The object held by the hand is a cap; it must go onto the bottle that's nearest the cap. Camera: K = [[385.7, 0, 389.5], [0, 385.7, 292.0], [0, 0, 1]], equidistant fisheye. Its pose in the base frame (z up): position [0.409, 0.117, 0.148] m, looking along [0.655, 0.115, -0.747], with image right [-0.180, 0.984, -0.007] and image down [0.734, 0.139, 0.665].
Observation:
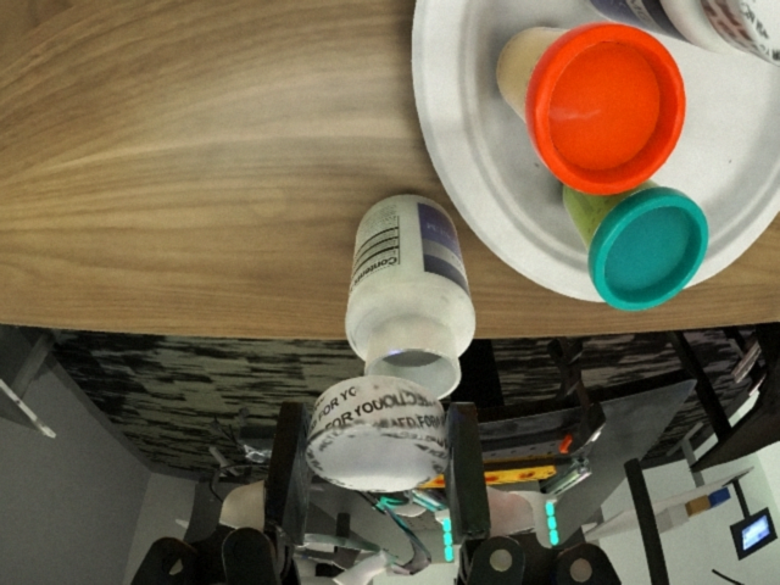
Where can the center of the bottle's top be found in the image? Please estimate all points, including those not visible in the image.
[412, 379]
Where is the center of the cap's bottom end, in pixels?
[378, 414]
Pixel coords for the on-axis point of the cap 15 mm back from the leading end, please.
[376, 458]
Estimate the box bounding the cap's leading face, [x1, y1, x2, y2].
[315, 372, 443, 446]
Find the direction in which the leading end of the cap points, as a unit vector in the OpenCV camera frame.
[0.02, -0.59, 0.80]
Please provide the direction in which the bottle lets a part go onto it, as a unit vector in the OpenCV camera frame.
[0.01, -0.66, 0.75]
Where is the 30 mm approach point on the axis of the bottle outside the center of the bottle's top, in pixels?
[415, 468]
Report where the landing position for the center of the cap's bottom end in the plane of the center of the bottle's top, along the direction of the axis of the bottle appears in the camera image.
[379, 380]
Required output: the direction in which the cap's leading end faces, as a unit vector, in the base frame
[0.09, 0.03, -1.00]
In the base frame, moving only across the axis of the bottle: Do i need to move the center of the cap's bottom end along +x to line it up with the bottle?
No
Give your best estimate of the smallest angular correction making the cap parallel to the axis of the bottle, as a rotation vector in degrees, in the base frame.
[-2, 5, 0]
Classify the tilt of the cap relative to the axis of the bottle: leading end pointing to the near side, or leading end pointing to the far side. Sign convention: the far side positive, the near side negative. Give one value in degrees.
5
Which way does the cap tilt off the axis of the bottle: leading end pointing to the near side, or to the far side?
Far side
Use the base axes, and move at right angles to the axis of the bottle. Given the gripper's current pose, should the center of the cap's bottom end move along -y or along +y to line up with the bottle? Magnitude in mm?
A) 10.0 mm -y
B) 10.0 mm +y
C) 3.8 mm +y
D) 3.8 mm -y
B
